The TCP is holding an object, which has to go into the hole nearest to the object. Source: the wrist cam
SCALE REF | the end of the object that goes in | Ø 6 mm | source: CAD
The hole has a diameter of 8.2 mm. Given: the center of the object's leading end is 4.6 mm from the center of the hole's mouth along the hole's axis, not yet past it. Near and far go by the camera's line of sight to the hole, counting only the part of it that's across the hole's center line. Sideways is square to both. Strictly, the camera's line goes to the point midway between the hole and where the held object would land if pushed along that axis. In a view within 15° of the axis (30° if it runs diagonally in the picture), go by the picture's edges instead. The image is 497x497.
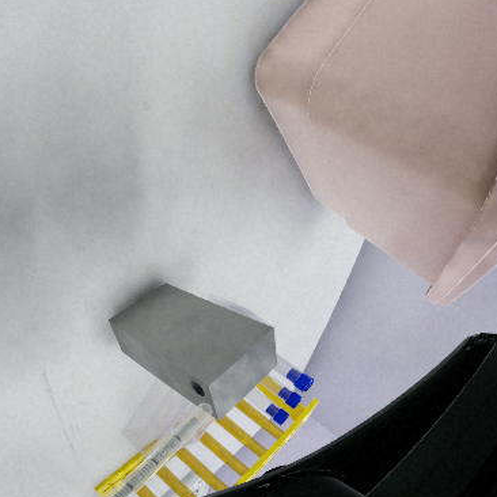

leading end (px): (207, 406)
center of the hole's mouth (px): (197, 388)
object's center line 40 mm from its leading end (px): (139, 477)
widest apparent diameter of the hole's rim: 20 px
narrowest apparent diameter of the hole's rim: 7 px
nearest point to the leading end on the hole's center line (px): (189, 395)
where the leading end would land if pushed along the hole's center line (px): (216, 399)
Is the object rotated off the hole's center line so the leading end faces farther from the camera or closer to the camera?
farther
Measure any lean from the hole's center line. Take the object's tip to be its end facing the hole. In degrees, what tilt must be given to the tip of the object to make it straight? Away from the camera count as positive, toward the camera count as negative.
-14°
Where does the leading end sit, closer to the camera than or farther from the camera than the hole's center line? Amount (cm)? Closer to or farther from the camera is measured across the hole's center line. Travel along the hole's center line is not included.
closer, 0.73 cm
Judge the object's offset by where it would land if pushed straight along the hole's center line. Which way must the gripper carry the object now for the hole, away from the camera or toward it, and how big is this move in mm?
Away from the camera, 7.3 mm.
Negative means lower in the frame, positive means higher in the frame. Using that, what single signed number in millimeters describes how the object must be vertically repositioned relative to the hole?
+8.2 mm
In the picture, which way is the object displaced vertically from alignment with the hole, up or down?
Down
